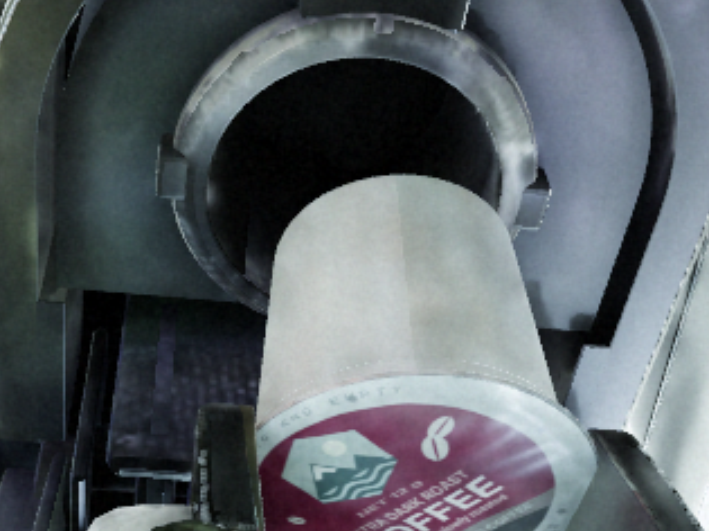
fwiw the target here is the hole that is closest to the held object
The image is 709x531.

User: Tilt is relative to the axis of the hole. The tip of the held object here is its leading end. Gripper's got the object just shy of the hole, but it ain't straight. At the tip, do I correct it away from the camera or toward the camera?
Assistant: Away
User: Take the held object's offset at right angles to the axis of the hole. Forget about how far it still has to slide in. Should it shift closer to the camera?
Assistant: Yes
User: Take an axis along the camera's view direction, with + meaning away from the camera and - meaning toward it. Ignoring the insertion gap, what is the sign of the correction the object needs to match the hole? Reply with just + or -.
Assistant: -
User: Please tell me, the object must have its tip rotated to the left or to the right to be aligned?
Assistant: To the left.
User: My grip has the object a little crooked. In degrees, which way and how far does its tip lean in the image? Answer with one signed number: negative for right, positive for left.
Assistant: -2°
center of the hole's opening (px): x=353, y=196
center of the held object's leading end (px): x=391, y=263
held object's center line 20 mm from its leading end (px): x=399, y=358
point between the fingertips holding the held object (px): x=403, y=471
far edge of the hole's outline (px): x=369, y=313
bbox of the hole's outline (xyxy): [209, 59, 501, 313]
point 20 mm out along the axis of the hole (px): x=361, y=269
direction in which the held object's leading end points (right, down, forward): [0.03, -0.78, 0.63]
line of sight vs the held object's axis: 44°
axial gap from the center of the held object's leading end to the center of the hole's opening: 5.9 mm
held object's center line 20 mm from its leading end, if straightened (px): x=403, y=341
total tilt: 10°
